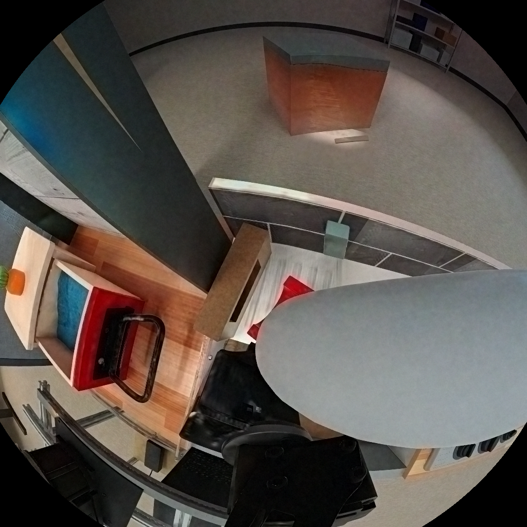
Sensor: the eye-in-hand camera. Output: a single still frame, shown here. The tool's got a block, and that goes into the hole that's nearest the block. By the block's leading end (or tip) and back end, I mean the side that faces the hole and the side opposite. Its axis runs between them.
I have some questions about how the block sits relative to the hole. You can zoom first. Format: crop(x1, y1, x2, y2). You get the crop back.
crop(190, 210, 350, 370)
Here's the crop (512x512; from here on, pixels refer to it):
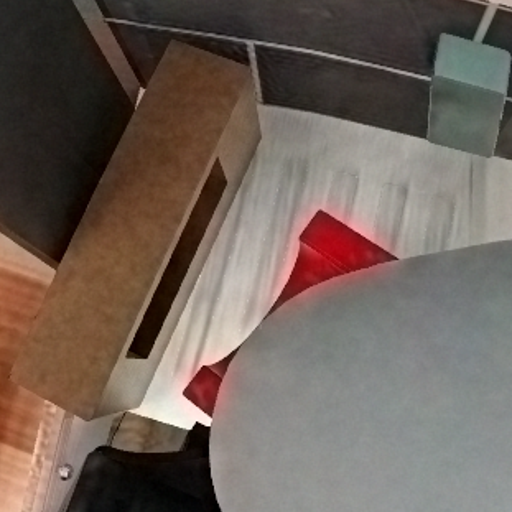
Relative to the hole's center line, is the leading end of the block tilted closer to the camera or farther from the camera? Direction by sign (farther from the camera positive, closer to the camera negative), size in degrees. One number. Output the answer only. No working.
13
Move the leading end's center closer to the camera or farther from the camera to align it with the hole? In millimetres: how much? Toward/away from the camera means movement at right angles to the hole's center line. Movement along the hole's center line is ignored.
Can't tell exactly from this view: somewhere between 0 mm and 10 mm farther. I'd look again from closer, or from another side.
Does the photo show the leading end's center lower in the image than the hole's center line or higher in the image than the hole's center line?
Lower
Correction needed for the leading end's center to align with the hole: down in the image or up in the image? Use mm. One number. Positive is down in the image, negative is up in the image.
-3
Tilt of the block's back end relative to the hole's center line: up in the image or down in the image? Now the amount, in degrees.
12° down
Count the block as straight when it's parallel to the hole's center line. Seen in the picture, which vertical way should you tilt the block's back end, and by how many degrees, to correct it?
Up, 12°
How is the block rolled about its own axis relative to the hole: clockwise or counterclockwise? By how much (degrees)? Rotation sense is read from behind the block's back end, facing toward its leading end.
1° clockwise
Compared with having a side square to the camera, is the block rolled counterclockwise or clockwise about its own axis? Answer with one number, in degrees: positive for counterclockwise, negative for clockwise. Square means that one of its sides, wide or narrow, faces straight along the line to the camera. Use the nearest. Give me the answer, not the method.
-2
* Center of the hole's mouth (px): (180, 263)
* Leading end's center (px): (262, 311)
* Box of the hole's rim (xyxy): [124, 155, 227, 359]
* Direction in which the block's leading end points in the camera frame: [-0.76, -0.49, 0.42]
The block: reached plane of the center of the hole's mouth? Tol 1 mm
No
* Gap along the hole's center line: 28 mm
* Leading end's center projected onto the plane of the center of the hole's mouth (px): (171, 271)
